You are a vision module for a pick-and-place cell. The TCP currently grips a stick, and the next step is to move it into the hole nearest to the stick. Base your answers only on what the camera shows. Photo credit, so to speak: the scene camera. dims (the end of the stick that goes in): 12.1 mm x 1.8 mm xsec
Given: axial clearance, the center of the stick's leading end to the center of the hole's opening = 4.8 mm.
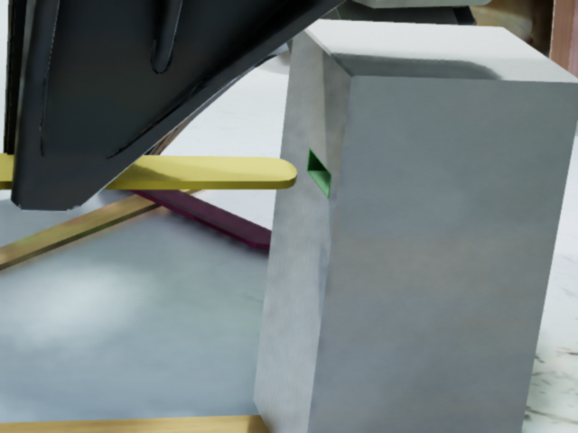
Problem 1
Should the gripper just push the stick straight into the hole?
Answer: No. Roll the stick 4.2 degrees counterclockwise, as seen from its rear end. Then guide it straight in.
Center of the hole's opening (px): (318,172)
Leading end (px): (295,172)
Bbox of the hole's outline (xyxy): [307, 149, 330, 196]
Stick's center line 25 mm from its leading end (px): (171,172)
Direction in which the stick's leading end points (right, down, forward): [0.96, 0.00, 0.29]
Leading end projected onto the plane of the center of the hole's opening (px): (318,173)
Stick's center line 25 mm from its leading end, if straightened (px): (171,170)
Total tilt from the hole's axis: 1.3 degrees
